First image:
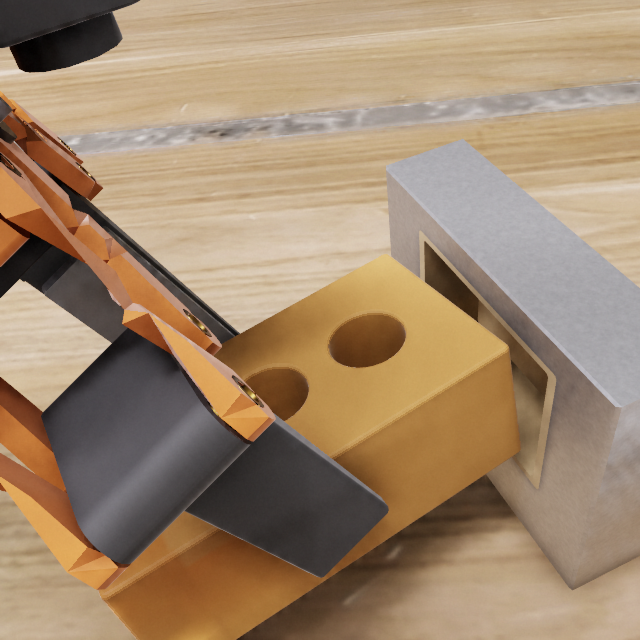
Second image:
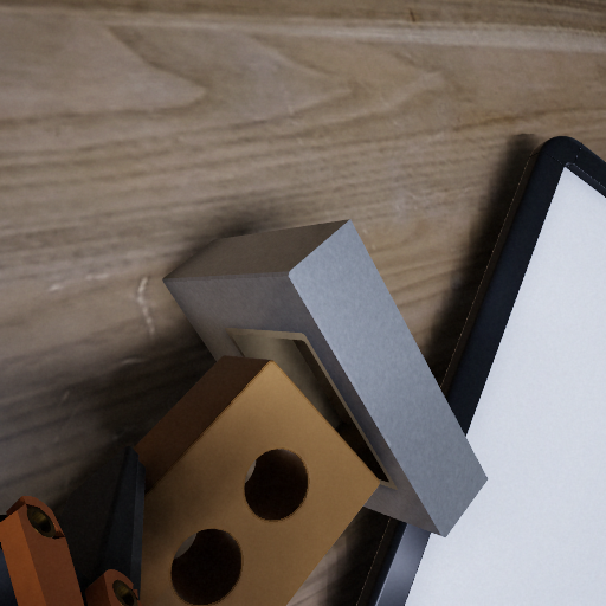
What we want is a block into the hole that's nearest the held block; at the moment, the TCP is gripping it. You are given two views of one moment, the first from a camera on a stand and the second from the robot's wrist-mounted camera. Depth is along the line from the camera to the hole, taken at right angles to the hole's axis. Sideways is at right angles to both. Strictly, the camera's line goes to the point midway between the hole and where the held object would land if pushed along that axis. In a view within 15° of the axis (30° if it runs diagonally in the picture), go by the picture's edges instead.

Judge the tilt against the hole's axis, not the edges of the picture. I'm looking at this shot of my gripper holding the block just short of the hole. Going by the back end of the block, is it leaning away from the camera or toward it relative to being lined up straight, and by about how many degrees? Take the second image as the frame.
Away from the camera, 7°
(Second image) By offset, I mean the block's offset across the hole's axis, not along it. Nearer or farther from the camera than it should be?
nearer
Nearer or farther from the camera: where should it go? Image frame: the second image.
farther
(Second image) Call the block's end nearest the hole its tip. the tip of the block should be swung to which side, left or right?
right
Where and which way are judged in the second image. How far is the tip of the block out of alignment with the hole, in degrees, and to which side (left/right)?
3 degrees, left
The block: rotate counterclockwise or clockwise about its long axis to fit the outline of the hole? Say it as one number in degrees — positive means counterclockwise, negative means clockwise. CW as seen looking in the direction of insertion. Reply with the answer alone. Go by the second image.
-7
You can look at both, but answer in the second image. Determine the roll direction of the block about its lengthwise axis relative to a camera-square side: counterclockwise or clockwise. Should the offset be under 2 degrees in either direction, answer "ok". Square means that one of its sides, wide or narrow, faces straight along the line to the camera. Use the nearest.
Clockwise
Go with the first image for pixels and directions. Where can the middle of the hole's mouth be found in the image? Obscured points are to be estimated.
(477, 356)
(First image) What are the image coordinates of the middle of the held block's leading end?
(452, 346)
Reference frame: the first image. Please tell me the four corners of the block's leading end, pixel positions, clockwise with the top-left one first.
(386, 250), (511, 345), (524, 450), (409, 347)
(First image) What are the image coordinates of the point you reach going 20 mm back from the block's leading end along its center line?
(390, 384)
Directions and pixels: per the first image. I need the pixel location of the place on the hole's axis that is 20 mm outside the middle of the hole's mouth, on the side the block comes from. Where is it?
(411, 384)
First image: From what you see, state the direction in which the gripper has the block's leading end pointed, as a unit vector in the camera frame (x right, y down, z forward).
[0.85, -0.48, 0.23]
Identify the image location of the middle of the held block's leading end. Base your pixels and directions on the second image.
(300, 415)
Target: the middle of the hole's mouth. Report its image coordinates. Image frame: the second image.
(307, 406)
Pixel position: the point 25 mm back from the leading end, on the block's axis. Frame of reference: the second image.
(246, 477)
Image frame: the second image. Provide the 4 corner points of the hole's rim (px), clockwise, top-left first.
(230, 334), (304, 340), (390, 483), (310, 457)
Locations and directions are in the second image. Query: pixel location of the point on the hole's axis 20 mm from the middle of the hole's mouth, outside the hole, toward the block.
(265, 449)
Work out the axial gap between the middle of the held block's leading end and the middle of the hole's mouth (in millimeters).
6.1
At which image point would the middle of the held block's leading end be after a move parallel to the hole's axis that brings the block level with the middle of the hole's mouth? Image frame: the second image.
(312, 402)
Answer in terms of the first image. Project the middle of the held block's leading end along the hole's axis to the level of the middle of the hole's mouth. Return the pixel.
(472, 338)
